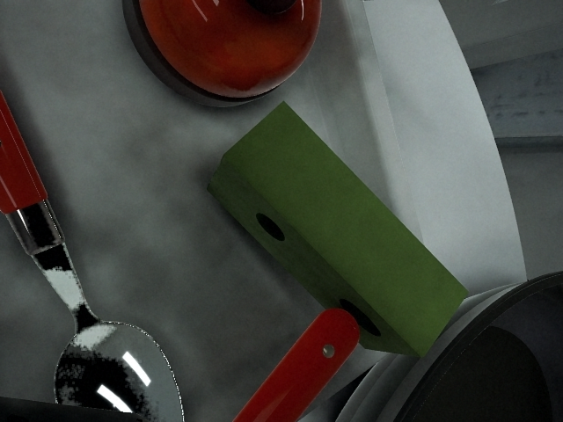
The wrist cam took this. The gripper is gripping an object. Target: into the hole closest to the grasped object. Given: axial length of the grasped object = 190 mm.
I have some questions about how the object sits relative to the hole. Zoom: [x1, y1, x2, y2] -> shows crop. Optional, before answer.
[230, 252, 400, 422]
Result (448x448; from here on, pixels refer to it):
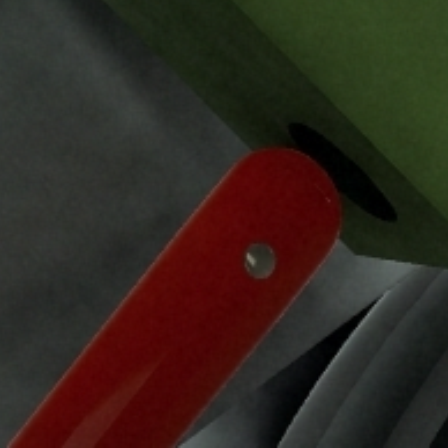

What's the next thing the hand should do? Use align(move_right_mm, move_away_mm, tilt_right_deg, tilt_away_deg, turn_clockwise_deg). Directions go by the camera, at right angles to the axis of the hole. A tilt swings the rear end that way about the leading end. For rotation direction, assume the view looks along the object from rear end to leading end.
align(3.1, -3.9, 0, 1, 0)

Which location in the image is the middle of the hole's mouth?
[341, 172]

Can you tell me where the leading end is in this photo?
[316, 165]

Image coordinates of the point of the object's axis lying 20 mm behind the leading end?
[226, 277]

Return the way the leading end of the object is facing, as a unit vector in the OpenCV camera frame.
[0.66, -0.66, 0.36]

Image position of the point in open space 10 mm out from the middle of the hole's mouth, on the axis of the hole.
[297, 228]

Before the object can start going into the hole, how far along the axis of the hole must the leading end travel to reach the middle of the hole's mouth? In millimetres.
0.4 mm

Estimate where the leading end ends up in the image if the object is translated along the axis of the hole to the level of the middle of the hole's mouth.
[318, 163]

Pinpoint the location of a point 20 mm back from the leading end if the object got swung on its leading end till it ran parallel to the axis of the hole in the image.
[227, 278]

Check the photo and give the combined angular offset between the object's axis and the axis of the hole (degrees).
1
